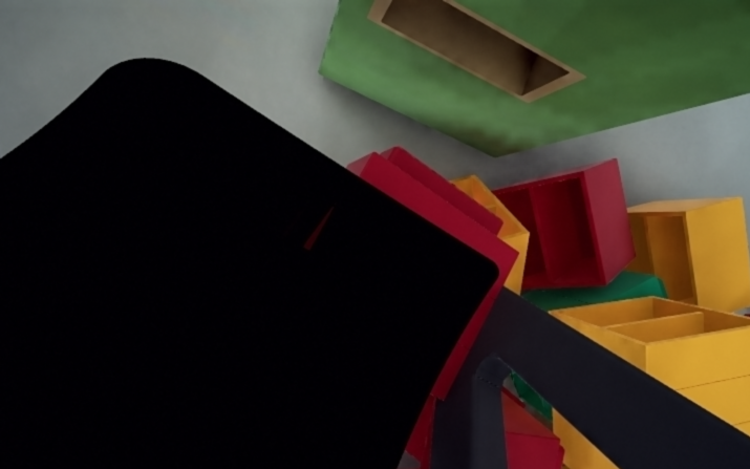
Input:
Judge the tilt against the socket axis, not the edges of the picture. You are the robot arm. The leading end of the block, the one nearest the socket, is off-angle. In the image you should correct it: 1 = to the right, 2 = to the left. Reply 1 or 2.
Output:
2
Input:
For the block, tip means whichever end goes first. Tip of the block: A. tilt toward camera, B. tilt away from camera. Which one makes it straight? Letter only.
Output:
A
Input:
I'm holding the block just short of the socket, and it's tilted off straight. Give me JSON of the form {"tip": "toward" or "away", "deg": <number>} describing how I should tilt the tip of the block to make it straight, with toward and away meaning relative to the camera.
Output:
{"tip": "toward", "deg": 7}
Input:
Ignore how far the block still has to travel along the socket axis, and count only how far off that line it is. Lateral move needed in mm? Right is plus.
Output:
-4.5 mm
